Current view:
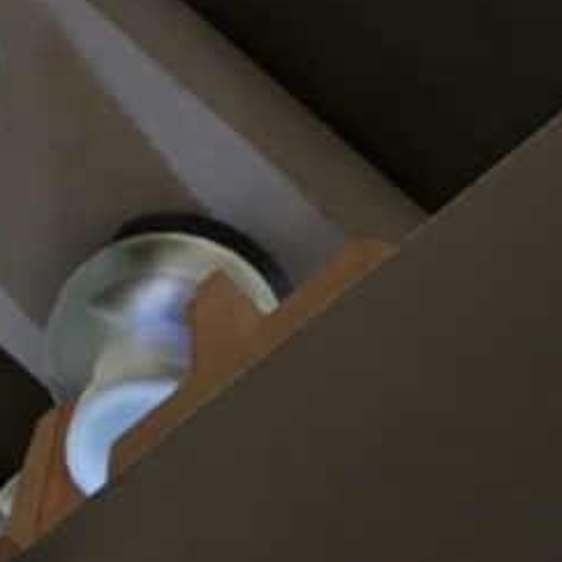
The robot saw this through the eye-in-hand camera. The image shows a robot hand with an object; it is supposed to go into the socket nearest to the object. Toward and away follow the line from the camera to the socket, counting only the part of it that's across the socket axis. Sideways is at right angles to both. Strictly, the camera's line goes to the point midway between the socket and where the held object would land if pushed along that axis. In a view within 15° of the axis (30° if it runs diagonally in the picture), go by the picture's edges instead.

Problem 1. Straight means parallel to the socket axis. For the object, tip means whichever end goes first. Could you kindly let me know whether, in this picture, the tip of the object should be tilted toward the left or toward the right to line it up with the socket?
The tip should be tilted toward the right.

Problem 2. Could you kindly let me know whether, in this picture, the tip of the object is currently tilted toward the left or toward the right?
The tip is tilted toward the left.

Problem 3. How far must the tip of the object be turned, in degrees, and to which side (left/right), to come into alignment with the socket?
12 degrees, right

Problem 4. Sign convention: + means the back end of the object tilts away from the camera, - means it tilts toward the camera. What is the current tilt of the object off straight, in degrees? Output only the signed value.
-14

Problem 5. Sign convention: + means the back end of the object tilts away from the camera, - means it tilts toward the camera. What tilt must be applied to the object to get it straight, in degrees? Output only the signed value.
+14
